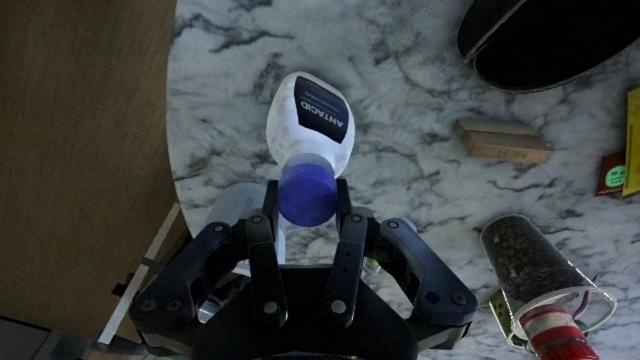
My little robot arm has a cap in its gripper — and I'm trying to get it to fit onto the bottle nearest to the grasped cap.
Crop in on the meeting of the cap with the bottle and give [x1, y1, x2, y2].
[260, 120, 370, 230]
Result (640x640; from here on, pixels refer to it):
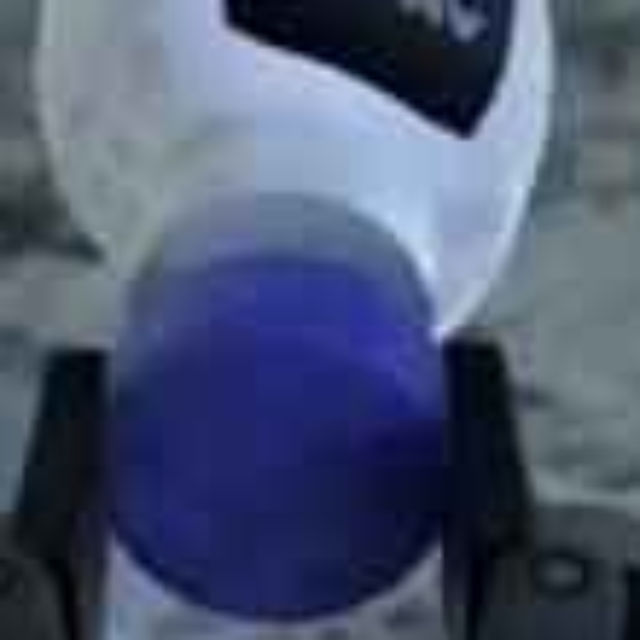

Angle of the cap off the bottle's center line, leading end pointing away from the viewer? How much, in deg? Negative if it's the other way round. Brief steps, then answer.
Leading end at (279, 406)
10 mm back along its center line: (277, 457)
If it were straight, that would be at (275, 463)
The difference has a component of 6.3 px toward the viewer
At about 7.12 px/mm, that's 6.3 / 7.12 = 0.9 mm
Its back end leans asin(0.9 / 10) = 5° that way, so its leading end points away from the viewer
So: 5

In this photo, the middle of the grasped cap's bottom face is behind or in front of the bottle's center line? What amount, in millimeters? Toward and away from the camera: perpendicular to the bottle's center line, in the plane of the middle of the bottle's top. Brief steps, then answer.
Leading end at (279, 406), bottle at (279, 325)
Gap along the axis ≈ 7.1 mm
Pushed straight on, it lands at (281, 368)
Its miss has a component of 42.9 px away from the viewer
Scale that way ≈ 7.03 px/mm
Offset = 42.9 / 7.03 = 6.1 mm
So: 6.1 mm behind

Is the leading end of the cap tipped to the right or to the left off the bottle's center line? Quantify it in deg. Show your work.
Leading end at (279, 406)
10 mm back along its center line: (277, 457)
If it were straight, that would be at (275, 463)
The difference has a component of 1.8 px to the right
At about 9.27 px/mm, that's 1.8 / 9.27 = 0.2 mm
Its back end leans asin(0.2 / 10) = 1° that way, so its leading end points to the left
So: 1° left
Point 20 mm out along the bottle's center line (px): (272, 436)
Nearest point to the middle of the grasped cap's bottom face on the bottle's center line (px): (276, 363)
